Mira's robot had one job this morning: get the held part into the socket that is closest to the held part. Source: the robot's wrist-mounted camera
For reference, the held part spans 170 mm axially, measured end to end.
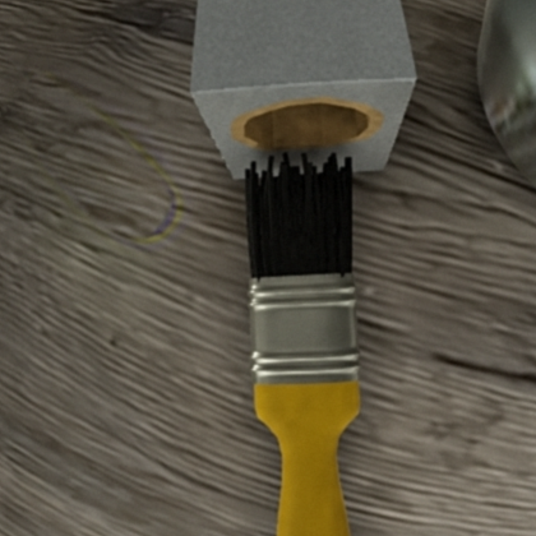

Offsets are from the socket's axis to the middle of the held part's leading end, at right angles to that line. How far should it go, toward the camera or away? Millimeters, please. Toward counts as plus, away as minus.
+12.8 mm

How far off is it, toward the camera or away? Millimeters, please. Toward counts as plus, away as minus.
-12.8 mm

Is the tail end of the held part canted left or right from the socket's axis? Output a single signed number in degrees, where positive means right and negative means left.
-1
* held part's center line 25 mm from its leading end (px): [300, 254]
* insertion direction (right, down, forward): [-0.06, -0.95, 0.32]
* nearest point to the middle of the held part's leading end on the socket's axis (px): [306, 141]
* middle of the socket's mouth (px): [305, 126]
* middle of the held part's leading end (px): [297, 161]
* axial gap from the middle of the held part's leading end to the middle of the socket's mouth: 4.0 mm
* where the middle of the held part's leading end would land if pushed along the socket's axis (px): [296, 147]
